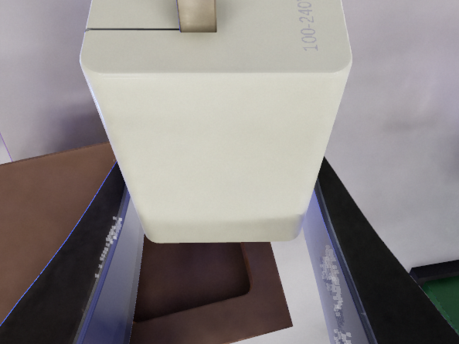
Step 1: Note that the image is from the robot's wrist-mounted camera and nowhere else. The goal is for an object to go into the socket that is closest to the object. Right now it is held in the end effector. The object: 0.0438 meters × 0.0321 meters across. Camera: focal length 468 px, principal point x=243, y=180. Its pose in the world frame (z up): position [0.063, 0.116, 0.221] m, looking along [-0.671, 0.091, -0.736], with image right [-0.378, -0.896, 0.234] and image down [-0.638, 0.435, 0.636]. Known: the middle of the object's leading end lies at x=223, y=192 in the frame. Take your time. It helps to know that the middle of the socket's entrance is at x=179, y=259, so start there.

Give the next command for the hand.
Tilt the object's rear end 14 degrees toward the bottom of the picture, pivoting on its leading end. Turn it 13 degrees anticlockwise, as seen from its rear end. Shift the object 14.1 mm to the left and 16.5 mm toward the bottom of the picture. Then slide it straight in.

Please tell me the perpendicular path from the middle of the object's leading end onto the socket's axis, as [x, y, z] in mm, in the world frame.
[-1.0, 18.8, 10.6]

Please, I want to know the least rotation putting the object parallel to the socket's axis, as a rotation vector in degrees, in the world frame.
[-5, -13, 2]

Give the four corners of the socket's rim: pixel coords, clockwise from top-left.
x=104, y=227, x=232, y=197, x=256, y=291, x=121, y=326

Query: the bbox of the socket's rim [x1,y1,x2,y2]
[104, 197, 256, 326]

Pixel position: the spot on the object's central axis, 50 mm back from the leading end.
x=219, y=70

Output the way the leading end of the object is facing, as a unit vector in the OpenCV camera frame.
[-0.02, 0.51, 0.86]

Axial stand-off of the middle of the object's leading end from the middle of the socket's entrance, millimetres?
Can't tell exactly when looking along the axis: probably 18 to 35 mm. A look from the side would help.

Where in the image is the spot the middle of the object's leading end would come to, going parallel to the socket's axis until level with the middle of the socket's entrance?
x=222, y=211

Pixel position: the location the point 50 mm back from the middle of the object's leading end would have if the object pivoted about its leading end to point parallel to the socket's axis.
x=225, y=122
